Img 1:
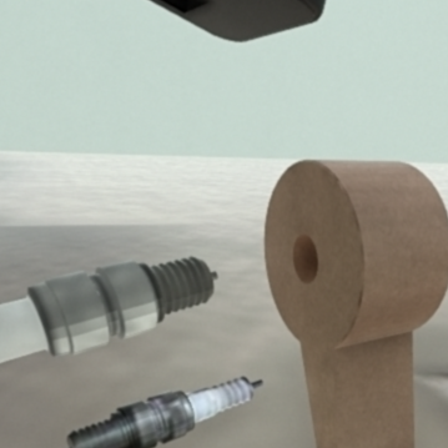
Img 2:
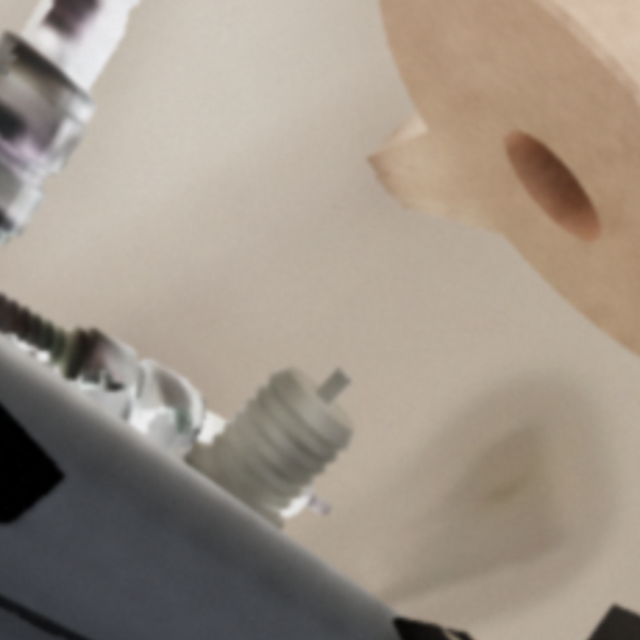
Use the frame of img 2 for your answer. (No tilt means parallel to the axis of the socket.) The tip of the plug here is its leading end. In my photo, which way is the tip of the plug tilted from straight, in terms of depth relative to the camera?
Toward the camera
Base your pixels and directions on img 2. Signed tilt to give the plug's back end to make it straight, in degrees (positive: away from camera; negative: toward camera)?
-9°
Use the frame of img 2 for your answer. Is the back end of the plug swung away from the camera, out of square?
Yes
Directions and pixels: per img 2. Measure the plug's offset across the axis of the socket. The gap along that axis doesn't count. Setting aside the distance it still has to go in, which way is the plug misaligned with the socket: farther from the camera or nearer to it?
Farther
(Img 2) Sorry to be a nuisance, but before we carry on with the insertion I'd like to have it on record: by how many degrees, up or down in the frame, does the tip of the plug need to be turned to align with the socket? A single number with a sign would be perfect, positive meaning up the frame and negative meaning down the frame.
-4°
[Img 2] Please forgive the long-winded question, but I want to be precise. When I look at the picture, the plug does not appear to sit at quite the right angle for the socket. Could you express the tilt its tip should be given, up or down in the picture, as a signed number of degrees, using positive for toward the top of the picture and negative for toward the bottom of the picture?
-4°
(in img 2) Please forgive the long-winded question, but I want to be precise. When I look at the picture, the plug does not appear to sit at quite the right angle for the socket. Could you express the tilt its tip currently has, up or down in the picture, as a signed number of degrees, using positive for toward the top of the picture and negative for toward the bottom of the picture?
+4°
